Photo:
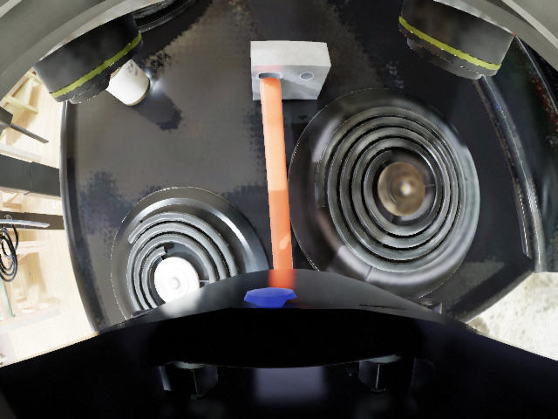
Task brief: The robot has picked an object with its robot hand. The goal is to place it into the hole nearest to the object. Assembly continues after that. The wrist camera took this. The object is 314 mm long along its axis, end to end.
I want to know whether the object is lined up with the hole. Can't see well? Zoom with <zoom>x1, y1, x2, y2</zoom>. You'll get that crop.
<zoom>230, 30, 330, 130</zoom>
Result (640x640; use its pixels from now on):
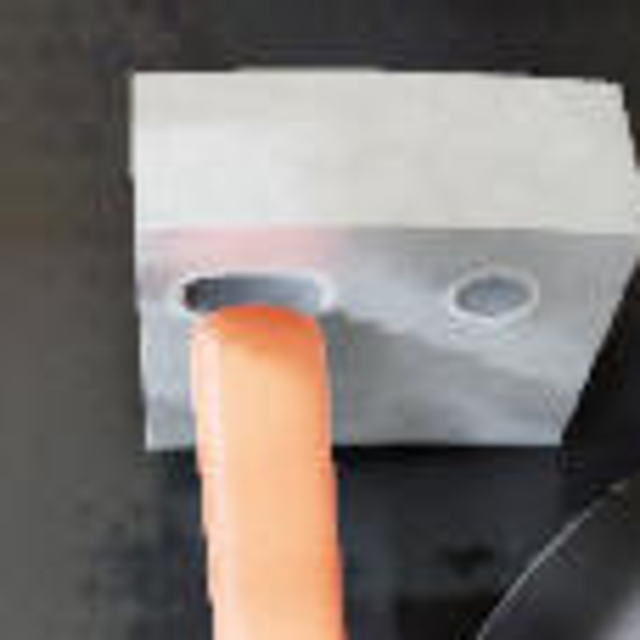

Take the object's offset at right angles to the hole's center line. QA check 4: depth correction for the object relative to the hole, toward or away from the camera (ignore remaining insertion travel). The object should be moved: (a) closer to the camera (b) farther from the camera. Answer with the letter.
a

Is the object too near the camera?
No

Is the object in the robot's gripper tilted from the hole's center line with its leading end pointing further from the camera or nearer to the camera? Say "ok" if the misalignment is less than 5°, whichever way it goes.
ok
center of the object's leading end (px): [254, 313]
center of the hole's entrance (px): [252, 296]
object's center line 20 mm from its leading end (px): [264, 439]
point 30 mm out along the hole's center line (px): [263, 492]
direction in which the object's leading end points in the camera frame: [-0.07, -0.99, 0.09]
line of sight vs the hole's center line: 54°
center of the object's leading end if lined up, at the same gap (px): [252, 304]
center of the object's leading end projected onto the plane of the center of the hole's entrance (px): [254, 304]
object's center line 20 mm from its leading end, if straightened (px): [262, 441]
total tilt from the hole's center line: 1°
